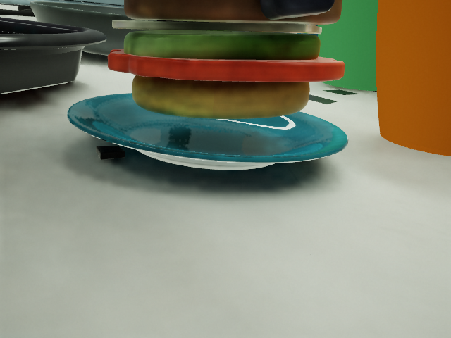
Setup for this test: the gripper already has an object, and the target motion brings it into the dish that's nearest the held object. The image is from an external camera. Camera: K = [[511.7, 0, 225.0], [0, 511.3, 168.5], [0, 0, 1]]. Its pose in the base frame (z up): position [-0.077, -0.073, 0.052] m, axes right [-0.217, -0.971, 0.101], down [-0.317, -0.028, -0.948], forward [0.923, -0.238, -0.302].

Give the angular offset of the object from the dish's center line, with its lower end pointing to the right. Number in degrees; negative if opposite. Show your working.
Lower end at [220, 107]
30 mm back along its center line: [222, 19]
If it were straight, that would be at [229, 20]
The difference has a component of 6.7 px to the left
At about 2.93 px/mm, that's 6.7 / 2.93 = 2.3 mm
Its tail end leans asin(2.3 / 30) = 4° that way, so its lower end points to the right
Answer: 4

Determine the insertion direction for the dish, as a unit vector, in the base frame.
[0.00, 0.00, -1.00]

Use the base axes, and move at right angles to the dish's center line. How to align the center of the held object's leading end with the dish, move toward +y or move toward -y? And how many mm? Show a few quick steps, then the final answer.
Move to the right ≈ -3.7 mm, along [-0.22, -0.98, 0.00]
Move further from the camera ≈ 2.2 mm, along [0.98, -0.22, 0.00]
y: -3.7 × -0.98 + 2.2 × -0.22 = 3.1 mm
Answer: 3.1 mm +y

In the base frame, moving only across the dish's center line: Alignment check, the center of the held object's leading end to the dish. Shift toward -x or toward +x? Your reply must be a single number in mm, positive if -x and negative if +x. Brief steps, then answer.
Move to the right ≈ -3.7 mm, along [-0.22, -0.98, 0.00]
Move further from the camera ≈ 2.2 mm, along [0.98, -0.22, 0.00]
x: -3.7 × -0.22 + 2.2 × 0.98 = 3.0 mm
Answer: -3.0

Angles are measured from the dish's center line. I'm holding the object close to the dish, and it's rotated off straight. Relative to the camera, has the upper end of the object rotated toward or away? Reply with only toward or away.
away

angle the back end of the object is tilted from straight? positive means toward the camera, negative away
-2°
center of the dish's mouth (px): [209, 118]
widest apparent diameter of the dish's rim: 255 px
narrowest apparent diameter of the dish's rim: 54 px
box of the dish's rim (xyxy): [81, 94, 334, 153]
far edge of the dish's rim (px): [212, 96]
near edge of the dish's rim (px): [204, 151]
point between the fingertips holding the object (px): [238, 52]
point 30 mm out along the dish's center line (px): [217, 33]
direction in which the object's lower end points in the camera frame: [-0.03, 0.96, 0.27]
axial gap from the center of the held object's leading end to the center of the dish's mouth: 4.8 mm
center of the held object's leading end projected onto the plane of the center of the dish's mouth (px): [219, 120]
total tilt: 5°
